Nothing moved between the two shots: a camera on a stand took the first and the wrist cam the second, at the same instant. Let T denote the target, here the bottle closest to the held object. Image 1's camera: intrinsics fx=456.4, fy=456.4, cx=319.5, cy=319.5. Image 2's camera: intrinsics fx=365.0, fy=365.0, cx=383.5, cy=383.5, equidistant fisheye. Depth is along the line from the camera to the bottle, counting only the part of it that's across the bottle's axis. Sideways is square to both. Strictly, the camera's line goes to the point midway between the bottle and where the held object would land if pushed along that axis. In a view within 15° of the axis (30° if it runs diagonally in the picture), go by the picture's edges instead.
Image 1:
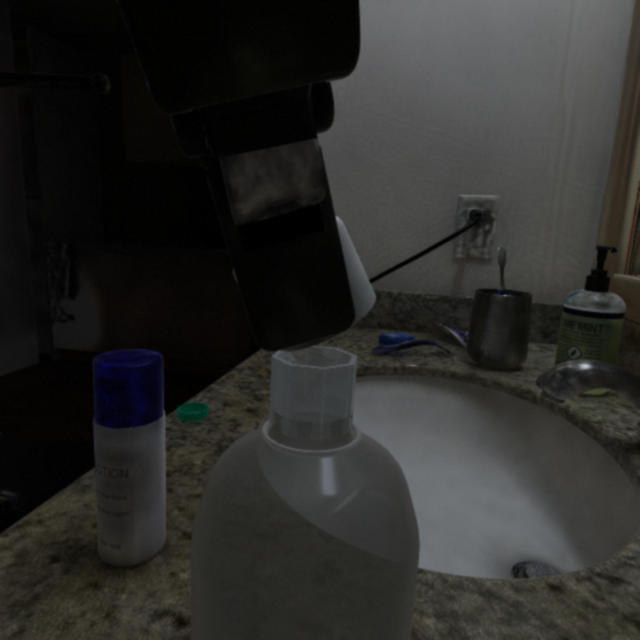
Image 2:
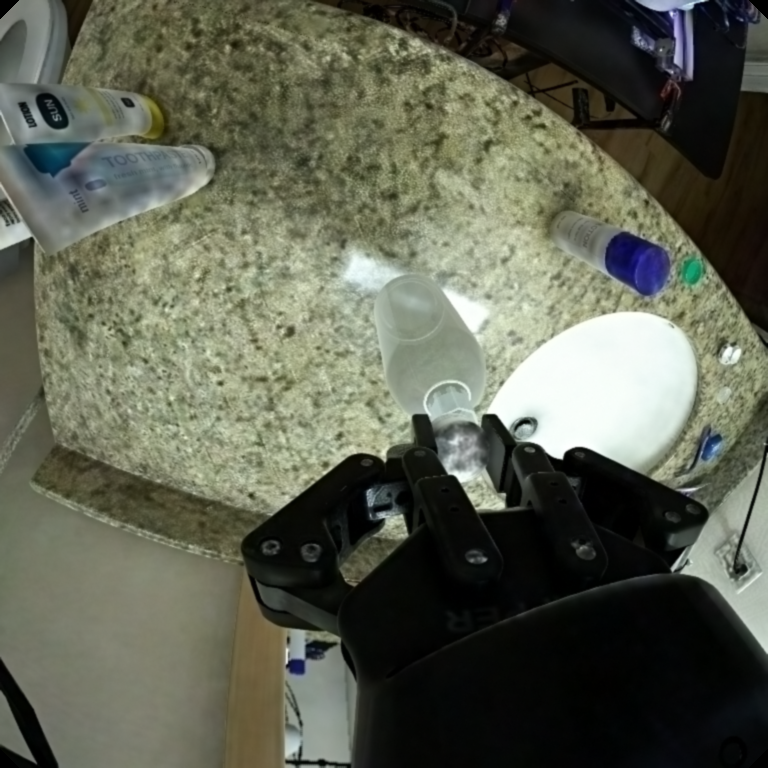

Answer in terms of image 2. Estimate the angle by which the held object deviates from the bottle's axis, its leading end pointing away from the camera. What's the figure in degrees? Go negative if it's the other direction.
29
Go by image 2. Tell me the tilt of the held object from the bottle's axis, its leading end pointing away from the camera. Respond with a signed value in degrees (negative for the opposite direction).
29
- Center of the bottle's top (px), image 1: (315, 355)
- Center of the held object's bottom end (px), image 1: (322, 317)
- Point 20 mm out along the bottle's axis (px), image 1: (318, 280)
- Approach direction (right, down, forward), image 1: [-0.04, 0.98, 0.20]
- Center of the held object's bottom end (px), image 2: (451, 441)
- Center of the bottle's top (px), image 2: (457, 425)
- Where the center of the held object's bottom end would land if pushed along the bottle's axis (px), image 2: (446, 427)
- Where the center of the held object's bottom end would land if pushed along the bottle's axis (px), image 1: (321, 361)
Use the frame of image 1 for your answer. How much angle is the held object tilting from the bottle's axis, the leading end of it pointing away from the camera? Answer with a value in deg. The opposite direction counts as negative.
11
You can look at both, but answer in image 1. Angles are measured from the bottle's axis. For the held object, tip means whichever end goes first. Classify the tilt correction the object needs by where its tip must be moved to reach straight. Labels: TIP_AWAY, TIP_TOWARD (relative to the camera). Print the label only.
TIP_TOWARD
